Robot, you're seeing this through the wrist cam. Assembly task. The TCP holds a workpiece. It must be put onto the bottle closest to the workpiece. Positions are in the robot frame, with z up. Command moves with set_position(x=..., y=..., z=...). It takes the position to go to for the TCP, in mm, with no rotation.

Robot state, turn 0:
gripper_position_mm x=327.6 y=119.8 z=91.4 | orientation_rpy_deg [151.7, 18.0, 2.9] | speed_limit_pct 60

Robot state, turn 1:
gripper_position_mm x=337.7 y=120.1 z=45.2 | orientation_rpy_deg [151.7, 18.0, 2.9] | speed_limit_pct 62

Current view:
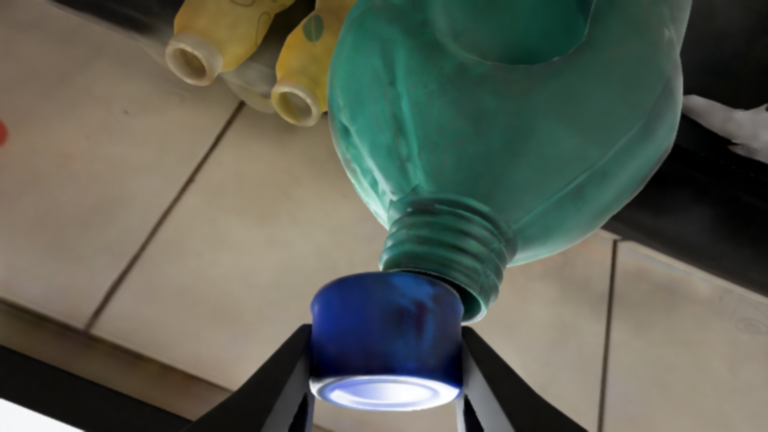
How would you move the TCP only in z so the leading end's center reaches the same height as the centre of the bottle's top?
set_position(x=337.7, y=120.1, z=38.4)
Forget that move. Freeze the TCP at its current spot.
set_position(x=337.7, y=120.1, z=45.2)
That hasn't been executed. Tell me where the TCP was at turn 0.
x=327.6 y=119.8 z=91.4
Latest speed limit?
62%
